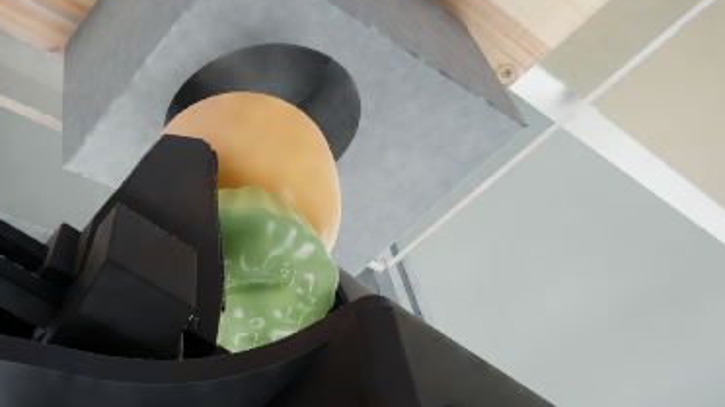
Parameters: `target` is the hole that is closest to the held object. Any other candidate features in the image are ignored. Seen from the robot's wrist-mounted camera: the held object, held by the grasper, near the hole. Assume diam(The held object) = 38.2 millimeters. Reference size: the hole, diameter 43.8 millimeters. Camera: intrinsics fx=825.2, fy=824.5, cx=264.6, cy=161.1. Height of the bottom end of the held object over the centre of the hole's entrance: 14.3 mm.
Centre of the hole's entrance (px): [264, 127]
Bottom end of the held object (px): [241, 173]
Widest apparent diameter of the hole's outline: 200 px
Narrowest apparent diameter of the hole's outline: 150 px
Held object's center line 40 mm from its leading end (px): [243, 294]
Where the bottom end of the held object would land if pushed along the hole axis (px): [231, 128]

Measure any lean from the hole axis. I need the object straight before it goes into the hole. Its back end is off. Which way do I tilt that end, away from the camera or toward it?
Away from the camera.

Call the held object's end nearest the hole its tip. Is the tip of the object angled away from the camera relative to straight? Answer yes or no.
yes

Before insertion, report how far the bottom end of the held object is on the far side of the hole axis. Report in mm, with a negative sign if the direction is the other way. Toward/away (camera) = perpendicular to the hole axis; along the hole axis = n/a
-2

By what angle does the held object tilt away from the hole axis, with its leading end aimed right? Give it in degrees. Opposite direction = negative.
+5

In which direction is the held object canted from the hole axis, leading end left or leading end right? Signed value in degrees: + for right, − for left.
+5
